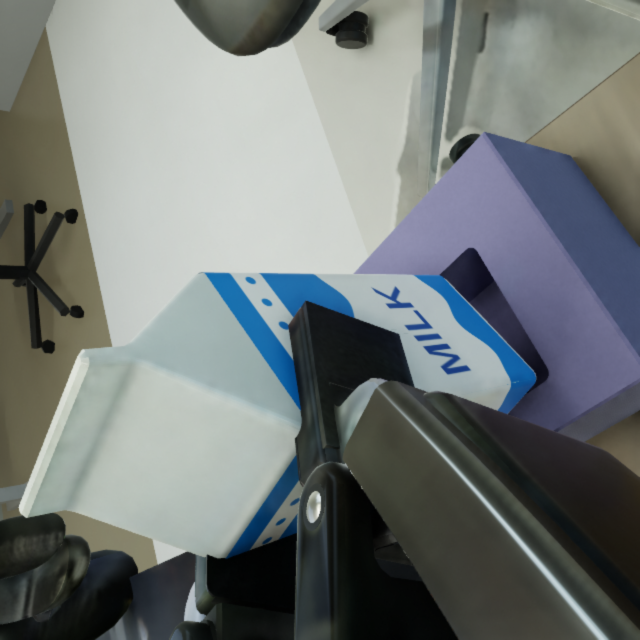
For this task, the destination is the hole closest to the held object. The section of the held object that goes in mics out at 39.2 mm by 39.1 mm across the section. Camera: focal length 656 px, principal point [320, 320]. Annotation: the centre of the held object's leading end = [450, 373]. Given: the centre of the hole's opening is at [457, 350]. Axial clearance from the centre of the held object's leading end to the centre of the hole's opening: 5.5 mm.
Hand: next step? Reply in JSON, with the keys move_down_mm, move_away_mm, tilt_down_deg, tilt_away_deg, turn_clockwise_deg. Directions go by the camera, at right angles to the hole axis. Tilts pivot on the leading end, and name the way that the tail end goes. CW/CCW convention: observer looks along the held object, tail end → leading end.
{"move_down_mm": -6.2, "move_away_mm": 0.9, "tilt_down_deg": -1, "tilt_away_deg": 3, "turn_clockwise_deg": 13}
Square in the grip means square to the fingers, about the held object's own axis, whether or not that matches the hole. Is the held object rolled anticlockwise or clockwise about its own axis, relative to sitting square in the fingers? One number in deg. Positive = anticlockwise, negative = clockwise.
4
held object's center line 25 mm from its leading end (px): [390, 384]
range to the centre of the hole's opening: 18.4 cm
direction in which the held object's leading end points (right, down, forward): [0.71, -0.04, 0.70]
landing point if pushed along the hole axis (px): [462, 372]
